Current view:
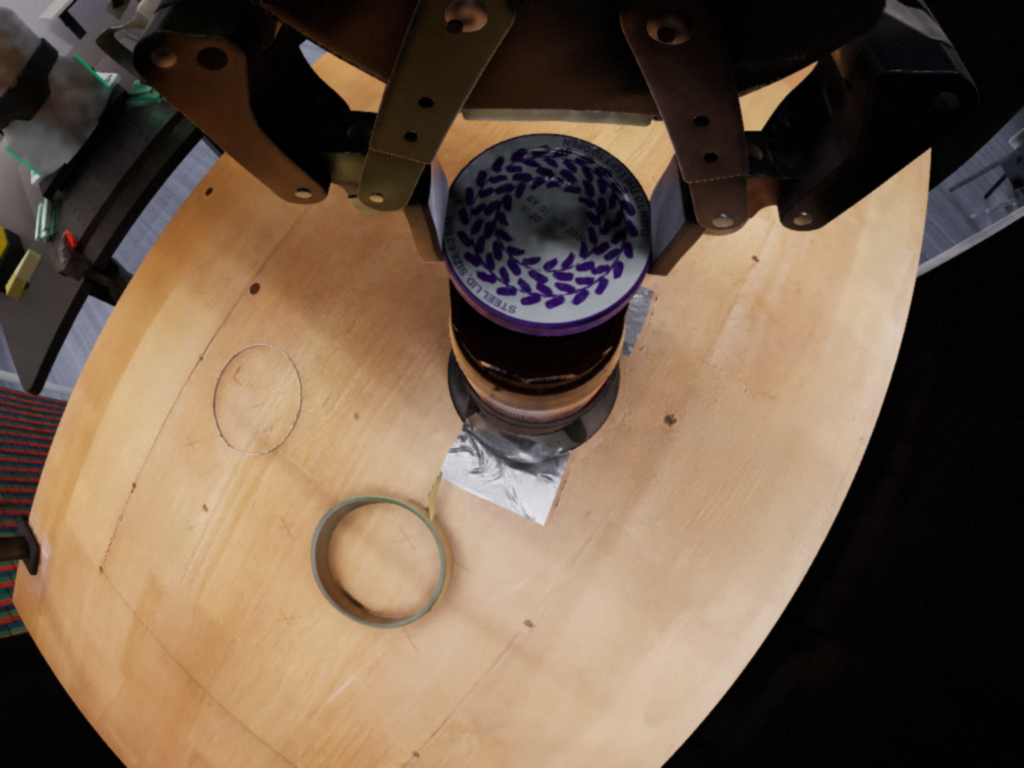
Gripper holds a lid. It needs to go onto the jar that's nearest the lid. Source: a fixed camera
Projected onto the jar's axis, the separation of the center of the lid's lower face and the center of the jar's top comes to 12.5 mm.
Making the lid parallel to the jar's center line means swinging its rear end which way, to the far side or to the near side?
Far side

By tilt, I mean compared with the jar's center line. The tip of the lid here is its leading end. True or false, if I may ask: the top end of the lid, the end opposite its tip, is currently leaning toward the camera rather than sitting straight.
True

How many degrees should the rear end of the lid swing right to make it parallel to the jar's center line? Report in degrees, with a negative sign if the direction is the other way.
-1

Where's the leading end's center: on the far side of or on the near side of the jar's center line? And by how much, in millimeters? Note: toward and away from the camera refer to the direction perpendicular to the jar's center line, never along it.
Far side, 14.8 mm

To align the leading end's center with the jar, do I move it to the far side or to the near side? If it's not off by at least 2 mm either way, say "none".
Near side

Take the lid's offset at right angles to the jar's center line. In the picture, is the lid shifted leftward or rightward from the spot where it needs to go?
It's shifted rightward.

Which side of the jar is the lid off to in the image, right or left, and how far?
Right, 1.6 mm
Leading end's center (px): (547, 232)
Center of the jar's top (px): (538, 289)
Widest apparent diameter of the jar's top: 179 px
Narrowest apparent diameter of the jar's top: 164 px
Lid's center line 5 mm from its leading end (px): (547, 225)
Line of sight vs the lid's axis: 23 deg
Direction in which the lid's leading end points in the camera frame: [0.03, 0.07, 1.00]
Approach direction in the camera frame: [0.04, 0.18, 0.98]
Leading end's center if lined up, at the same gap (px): (539, 274)
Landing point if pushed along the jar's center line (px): (546, 250)
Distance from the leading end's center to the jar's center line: 14.9 mm
